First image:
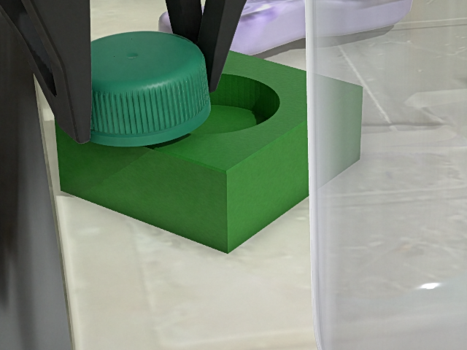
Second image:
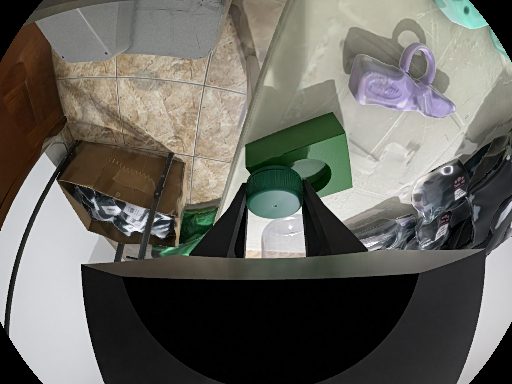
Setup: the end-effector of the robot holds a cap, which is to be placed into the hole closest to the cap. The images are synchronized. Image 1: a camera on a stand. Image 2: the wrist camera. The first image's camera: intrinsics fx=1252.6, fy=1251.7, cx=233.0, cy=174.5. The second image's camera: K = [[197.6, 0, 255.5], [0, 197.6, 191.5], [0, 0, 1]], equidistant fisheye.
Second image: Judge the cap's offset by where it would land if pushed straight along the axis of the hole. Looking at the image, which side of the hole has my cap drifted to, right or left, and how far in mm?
Left, 23.7 mm

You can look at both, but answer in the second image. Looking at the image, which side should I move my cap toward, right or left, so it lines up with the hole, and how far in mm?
Right, 23.7 mm

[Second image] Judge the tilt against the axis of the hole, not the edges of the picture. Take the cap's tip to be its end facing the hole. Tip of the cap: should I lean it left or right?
Left.

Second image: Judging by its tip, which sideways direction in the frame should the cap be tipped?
Left
